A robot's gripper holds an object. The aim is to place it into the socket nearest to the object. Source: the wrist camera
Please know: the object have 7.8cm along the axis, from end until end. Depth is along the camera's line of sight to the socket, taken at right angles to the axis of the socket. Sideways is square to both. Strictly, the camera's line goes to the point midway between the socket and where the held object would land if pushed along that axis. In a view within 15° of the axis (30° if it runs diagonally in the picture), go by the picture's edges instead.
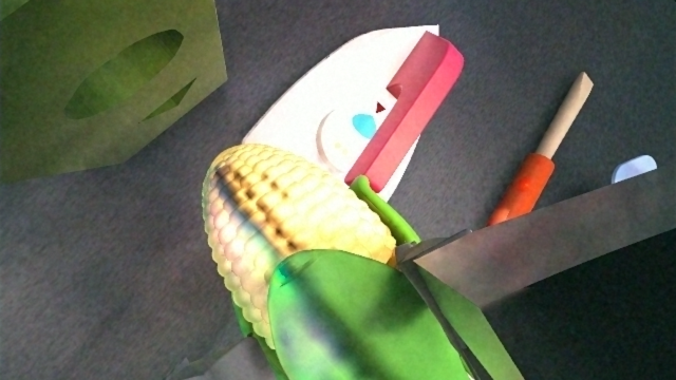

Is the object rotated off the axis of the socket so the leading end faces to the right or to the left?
right
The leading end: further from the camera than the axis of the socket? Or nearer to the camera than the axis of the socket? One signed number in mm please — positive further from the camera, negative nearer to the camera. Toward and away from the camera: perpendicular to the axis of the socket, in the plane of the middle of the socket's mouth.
-1.8
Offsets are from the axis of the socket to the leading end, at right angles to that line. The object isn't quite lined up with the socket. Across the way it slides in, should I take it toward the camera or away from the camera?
away
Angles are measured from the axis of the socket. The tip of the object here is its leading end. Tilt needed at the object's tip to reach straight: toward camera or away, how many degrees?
Toward, 10°
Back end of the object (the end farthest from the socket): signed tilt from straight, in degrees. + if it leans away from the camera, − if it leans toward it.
-10°
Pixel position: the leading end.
(221, 153)
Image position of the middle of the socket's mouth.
(128, 75)
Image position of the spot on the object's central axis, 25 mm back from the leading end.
(289, 236)
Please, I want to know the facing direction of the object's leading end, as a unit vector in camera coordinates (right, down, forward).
[-0.62, -0.78, -0.07]
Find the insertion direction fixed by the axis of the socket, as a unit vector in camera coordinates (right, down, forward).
[-0.62, -0.74, -0.25]
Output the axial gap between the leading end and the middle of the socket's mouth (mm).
25.3
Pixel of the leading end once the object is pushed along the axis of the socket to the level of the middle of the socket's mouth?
(140, 63)
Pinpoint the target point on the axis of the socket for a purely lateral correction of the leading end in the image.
(209, 163)
